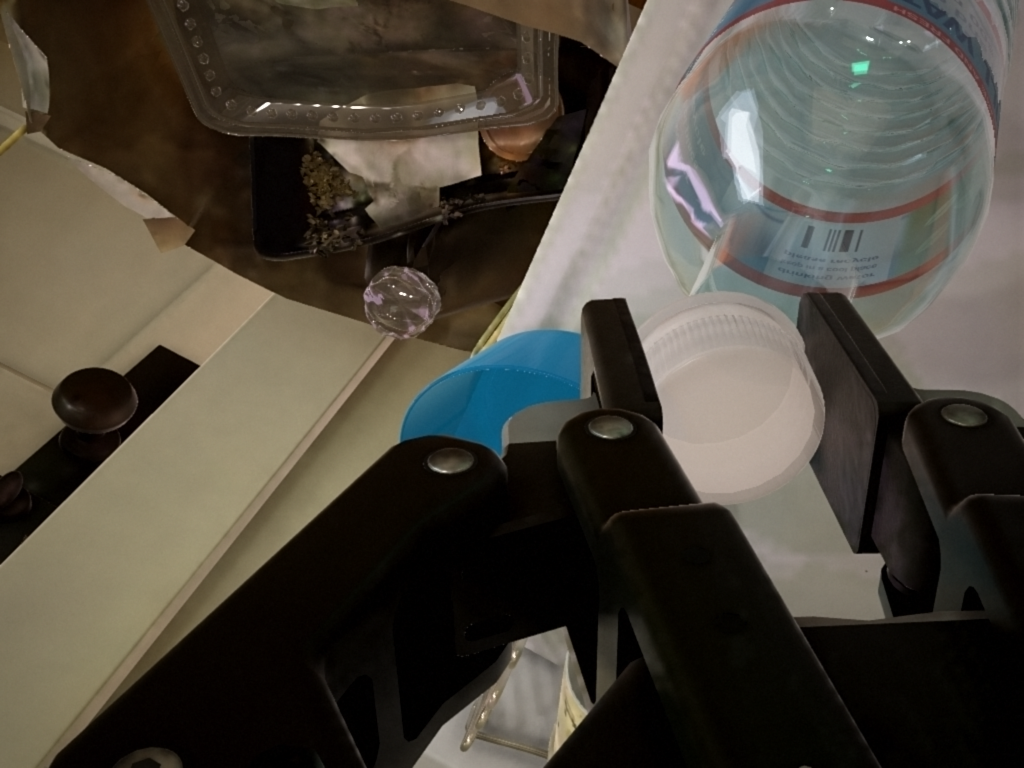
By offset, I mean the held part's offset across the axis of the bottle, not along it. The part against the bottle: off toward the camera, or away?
away
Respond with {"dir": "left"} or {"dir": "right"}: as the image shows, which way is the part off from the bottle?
{"dir": "left"}
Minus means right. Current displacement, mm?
4.3 mm
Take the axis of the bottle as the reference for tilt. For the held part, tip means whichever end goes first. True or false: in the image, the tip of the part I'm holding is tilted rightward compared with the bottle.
False
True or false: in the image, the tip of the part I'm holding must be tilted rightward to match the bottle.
True
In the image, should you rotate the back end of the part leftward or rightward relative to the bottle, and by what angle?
Leftward, 20°
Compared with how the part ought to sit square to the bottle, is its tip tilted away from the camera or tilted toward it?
Away from the camera
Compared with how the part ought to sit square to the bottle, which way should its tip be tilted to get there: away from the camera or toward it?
Toward it
